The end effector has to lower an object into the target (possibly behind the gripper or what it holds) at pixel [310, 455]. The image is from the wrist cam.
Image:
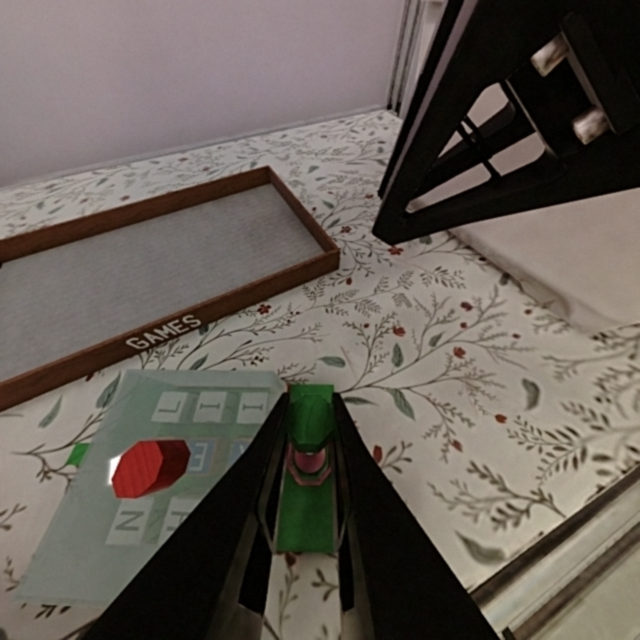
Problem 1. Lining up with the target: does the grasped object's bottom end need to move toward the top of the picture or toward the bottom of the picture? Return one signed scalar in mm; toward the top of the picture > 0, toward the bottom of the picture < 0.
1.9
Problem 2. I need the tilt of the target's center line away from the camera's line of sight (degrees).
7°
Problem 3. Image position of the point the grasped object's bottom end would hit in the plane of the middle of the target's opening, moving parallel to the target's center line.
(310, 459)
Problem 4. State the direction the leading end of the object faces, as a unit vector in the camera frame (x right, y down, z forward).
[-0.03, 0.76, 0.64]
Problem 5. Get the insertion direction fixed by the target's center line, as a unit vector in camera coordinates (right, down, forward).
[0.03, 0.49, 0.87]
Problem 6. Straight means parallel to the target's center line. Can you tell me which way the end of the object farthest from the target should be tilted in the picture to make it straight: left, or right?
Left
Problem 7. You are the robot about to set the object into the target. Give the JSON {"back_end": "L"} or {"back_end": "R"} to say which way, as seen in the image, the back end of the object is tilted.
{"back_end": "R"}
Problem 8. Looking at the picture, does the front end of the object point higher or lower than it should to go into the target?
lower
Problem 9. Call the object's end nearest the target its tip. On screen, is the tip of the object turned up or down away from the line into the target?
down
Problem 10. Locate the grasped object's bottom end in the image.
(310, 460)
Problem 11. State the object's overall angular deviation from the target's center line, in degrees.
21°
